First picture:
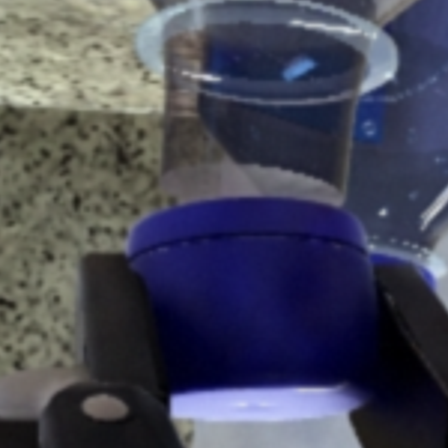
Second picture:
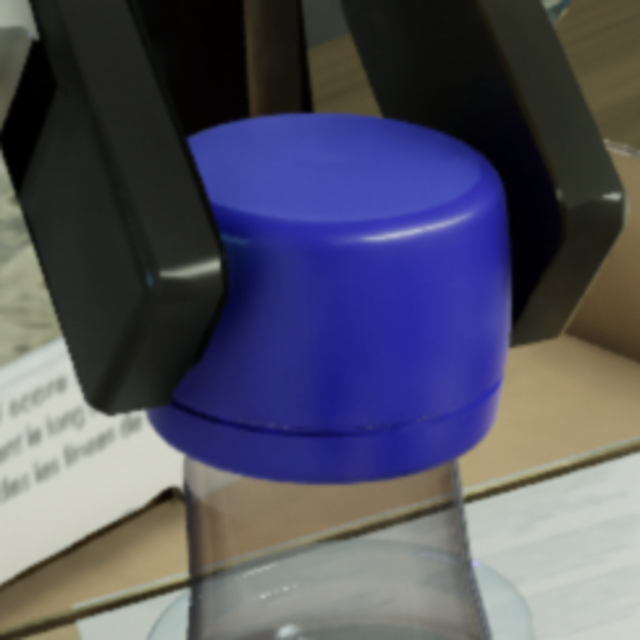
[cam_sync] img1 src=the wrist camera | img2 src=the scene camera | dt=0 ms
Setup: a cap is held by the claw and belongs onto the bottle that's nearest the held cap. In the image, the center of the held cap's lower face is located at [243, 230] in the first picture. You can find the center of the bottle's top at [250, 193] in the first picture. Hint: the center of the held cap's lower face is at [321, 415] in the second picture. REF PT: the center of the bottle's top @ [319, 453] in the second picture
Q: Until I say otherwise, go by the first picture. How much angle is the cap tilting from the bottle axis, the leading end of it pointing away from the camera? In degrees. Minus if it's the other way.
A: +1
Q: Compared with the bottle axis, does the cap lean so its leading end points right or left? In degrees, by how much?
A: 8° left
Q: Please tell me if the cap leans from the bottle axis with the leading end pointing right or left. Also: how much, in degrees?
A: 8° left
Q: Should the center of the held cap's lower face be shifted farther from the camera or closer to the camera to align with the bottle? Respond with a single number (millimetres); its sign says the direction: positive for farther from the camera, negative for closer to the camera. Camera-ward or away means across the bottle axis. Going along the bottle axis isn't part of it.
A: -2
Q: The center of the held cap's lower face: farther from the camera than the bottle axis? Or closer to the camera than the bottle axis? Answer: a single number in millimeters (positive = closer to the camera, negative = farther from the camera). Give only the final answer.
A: -2
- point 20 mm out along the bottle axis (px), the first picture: [234, 351]
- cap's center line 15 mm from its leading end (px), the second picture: [324, 244]
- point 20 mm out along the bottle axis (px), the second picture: [297, 238]
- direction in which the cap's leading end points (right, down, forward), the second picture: [-0.04, 0.93, 0.37]
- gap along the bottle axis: 4 mm
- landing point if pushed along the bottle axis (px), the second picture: [326, 462]
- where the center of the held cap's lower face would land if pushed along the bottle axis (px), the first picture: [247, 196]
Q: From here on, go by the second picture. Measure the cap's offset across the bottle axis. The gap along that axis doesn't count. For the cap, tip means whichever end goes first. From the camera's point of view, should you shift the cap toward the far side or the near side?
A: The far side
